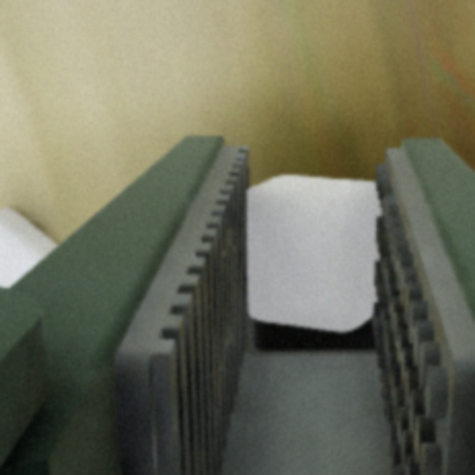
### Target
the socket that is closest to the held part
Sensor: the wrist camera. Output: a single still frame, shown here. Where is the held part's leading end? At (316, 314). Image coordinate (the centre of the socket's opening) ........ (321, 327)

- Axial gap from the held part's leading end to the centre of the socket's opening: 3 mm
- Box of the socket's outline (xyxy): [247, 306, 395, 351]

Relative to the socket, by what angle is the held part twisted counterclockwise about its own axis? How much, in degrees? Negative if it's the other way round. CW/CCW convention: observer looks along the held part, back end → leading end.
-24
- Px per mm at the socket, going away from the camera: 2.9
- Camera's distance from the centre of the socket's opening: 12.6 cm
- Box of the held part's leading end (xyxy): [247, 294, 386, 338]

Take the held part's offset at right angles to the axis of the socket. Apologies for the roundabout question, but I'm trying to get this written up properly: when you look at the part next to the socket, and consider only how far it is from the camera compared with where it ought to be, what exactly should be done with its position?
Move it farther from the camera

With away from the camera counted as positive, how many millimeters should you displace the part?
3 mm
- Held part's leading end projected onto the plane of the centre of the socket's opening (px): (316, 337)
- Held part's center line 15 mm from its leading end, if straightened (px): (313, 195)
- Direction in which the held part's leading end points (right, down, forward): [0.04, 0.91, 0.42]

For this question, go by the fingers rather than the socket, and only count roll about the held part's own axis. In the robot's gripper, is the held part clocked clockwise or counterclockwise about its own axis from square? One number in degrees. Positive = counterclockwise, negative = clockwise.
-24

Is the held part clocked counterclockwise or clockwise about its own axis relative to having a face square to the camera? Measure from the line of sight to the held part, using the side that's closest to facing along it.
Clockwise
